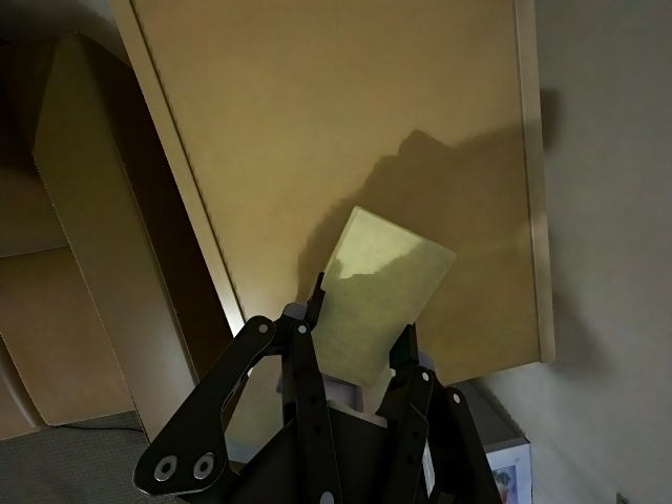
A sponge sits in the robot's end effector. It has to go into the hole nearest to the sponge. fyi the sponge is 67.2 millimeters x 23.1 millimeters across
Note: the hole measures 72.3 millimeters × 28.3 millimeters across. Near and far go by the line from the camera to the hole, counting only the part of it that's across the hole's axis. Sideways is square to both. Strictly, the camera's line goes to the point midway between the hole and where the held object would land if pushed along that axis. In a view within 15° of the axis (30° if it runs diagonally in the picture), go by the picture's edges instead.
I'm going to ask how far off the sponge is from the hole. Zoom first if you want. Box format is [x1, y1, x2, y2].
[150, 120, 490, 460]
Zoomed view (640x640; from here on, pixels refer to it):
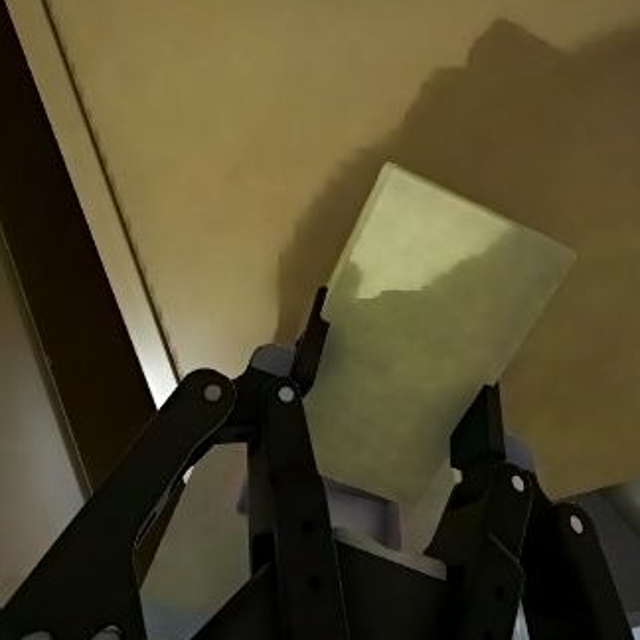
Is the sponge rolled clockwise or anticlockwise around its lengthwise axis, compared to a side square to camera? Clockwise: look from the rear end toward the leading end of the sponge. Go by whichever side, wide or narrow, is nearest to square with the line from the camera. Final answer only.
Anticlockwise
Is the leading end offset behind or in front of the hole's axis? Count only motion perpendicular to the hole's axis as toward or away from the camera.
In front
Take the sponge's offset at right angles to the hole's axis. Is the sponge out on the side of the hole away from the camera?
No
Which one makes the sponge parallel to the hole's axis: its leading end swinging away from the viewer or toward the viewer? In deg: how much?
Away, 13°
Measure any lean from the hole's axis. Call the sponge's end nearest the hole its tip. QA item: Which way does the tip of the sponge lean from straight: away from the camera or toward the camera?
The tip leans 13° toward the camera.
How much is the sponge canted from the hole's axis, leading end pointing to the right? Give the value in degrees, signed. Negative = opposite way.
-2
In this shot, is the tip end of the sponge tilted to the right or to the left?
It's tilted to the left.
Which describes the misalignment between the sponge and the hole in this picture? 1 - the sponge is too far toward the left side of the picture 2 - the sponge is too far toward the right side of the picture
1
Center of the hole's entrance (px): [323, 497]
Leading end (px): [337, 459]
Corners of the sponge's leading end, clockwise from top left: [265, 411], [406, 463], [415, 511], [253, 454]
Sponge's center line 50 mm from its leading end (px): [392, 360]
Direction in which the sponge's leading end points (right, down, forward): [-0.42, 0.88, 0.24]
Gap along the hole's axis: 30.9 mm
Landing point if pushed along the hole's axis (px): [316, 501]
